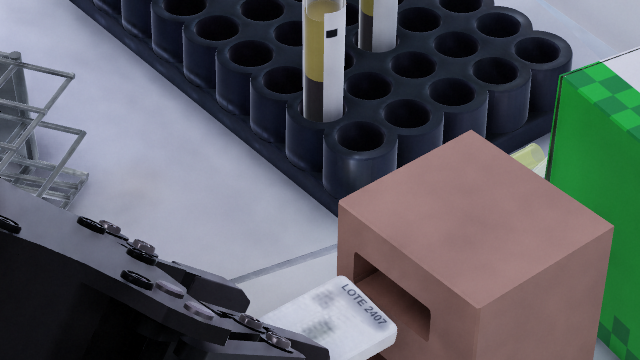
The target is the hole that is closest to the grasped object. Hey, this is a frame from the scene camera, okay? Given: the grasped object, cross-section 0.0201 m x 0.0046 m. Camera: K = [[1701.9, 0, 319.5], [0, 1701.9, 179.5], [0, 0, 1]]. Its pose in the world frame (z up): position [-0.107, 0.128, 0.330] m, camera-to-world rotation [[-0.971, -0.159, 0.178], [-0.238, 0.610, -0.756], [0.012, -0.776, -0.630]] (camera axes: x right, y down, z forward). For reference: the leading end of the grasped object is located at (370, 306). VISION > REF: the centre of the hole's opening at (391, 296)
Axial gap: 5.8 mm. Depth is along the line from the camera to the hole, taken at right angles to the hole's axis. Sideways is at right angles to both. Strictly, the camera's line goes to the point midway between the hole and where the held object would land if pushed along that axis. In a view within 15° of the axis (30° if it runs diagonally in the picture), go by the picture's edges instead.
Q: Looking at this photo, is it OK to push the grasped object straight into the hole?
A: No. Turn the grasped object 8.2° anticlockwise, as seen from its back end. Then slide it straight in.

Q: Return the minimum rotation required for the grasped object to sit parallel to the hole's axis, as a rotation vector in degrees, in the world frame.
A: [-2, 1, 0]

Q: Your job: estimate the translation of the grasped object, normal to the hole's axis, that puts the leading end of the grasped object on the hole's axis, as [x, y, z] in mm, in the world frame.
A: [-0.3, 0.2, 0.0]

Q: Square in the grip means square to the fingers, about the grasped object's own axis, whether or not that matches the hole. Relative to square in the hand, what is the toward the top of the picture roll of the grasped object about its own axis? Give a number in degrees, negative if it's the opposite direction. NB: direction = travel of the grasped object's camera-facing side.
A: -14.9

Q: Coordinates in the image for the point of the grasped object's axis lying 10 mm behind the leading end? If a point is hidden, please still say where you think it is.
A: (336, 325)

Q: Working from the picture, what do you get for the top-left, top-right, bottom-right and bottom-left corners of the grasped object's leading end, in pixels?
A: (343, 272), (401, 328), (398, 342), (340, 285)

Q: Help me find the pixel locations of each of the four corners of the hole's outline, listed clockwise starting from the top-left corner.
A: (354, 250), (431, 310), (428, 343), (353, 283)

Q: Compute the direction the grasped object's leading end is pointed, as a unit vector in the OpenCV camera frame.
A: [0.76, -0.37, 0.53]

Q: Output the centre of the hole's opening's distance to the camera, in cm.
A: 38.4 cm

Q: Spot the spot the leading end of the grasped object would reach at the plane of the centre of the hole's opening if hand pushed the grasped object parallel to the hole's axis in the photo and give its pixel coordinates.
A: (389, 295)

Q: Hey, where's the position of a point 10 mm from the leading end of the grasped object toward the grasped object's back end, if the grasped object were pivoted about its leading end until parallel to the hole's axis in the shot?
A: (336, 326)
